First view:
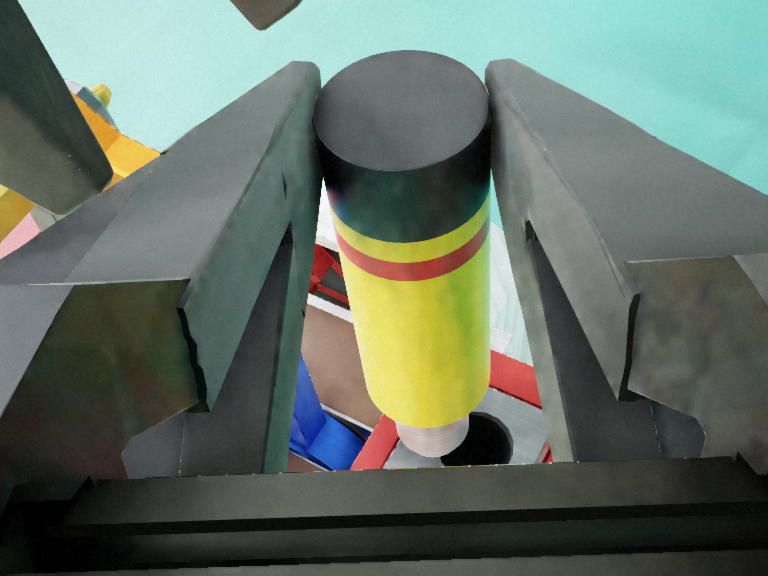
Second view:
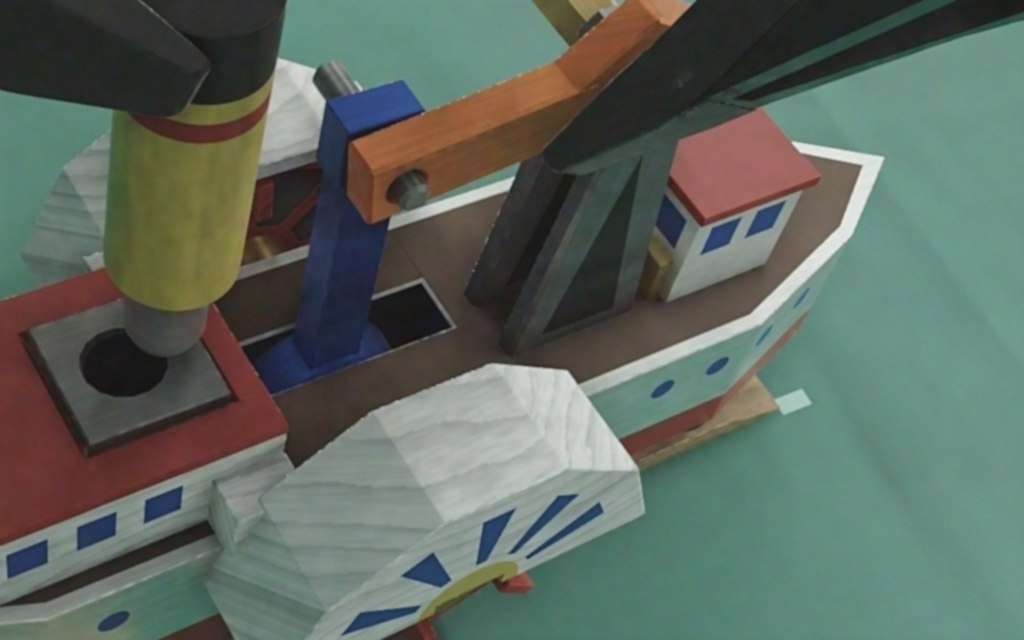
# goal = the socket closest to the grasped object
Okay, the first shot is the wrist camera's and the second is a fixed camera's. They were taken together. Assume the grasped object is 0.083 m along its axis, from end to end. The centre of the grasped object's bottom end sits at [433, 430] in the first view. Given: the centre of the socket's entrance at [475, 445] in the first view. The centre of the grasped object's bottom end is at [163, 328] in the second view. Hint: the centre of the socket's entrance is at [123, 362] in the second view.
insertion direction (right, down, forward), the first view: [0.11, 0.56, 0.82]
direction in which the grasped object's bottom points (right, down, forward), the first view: [0.09, 0.60, 0.79]
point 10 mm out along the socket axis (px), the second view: [125, 326]
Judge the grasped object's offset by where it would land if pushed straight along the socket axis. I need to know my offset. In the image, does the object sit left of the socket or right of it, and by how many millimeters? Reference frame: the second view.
Right of it, 6.2 mm
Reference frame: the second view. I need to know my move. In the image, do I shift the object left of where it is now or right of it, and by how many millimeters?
Left of it, 6.2 mm
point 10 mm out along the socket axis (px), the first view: [473, 422]
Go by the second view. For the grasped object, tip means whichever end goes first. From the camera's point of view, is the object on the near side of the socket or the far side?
The far side.
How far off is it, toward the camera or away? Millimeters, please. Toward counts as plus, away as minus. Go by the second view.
-5.4 mm
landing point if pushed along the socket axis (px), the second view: [162, 338]
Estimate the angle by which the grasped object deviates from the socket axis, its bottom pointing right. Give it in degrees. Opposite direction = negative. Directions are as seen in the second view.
-2
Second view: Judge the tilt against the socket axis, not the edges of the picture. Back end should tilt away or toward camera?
away
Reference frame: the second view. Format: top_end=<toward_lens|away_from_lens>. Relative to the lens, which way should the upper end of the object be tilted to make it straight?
top_end=away_from_lens
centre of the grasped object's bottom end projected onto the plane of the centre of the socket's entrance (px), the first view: [434, 436]
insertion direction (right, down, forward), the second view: [-0.21, 0.60, 0.77]
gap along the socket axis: 0.0028 m
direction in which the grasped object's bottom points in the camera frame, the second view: [-0.24, 0.57, 0.79]
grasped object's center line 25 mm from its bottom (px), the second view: [174, 241]
